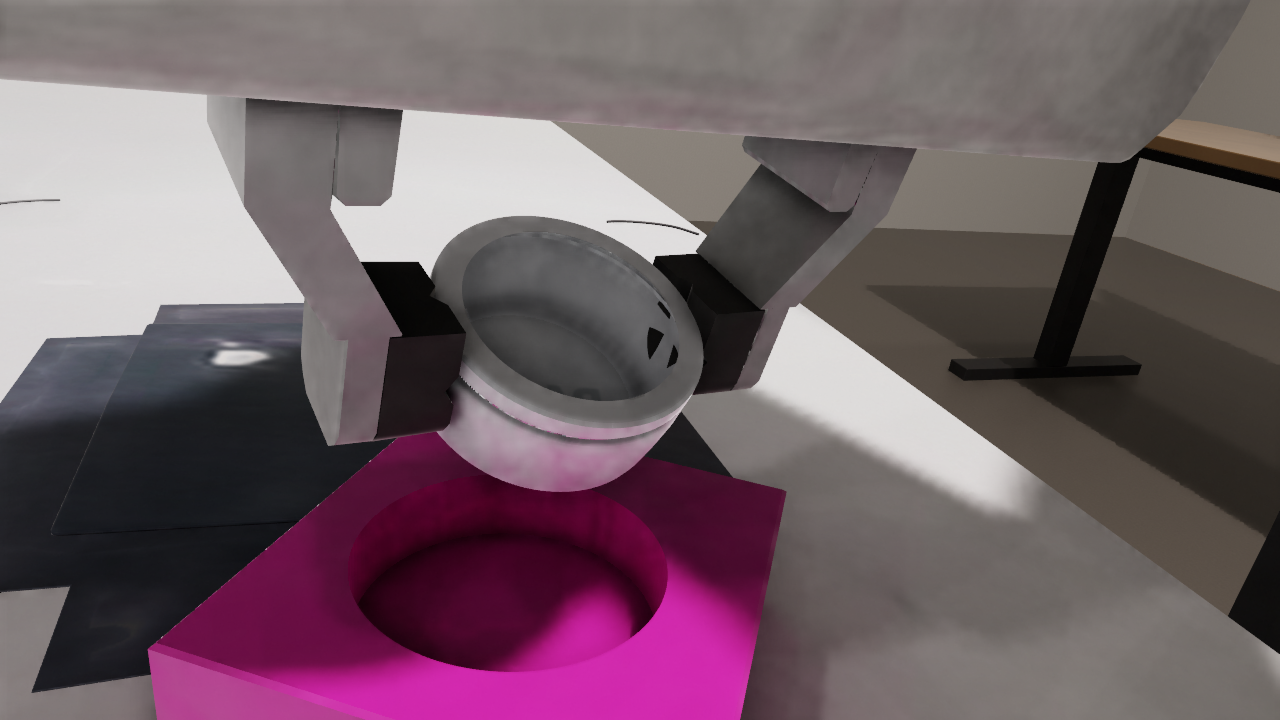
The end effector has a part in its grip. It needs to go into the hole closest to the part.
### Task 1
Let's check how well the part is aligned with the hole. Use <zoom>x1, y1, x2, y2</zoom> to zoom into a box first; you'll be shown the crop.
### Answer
<zoom>240, 60, 900, 720</zoom>
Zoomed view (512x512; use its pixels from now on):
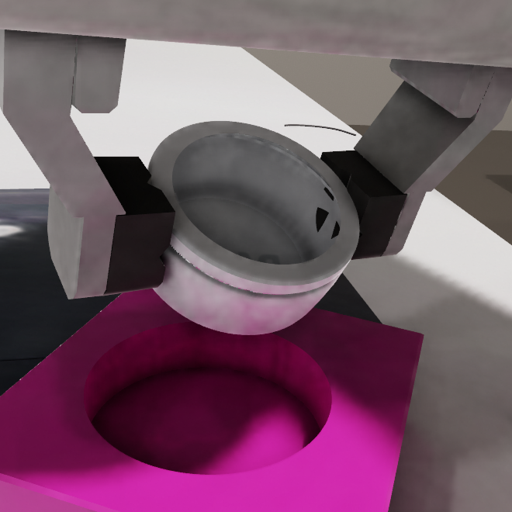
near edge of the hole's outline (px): (203, 474)
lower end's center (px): (228, 258)

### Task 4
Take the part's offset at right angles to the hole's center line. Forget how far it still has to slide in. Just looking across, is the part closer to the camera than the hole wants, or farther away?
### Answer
farther away

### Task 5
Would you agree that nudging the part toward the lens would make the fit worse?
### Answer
No
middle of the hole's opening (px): (211, 385)
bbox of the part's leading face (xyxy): [133, 189, 314, 338]
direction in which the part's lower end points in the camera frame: [-0.38, 0.64, 0.67]
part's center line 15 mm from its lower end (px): (253, 208)

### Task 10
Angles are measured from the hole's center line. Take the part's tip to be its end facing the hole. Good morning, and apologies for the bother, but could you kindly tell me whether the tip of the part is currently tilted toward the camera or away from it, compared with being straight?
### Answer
Away

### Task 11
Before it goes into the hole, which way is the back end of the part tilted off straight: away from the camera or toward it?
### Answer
The back end is tilted 23° toward the camera.

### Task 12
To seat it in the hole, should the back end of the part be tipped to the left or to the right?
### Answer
left

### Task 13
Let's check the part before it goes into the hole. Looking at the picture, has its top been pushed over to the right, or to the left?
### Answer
Right
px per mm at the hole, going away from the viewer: 3.5
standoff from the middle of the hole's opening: 14.0 mm
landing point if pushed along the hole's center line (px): (223, 319)

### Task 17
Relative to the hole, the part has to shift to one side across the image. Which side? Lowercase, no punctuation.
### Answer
left
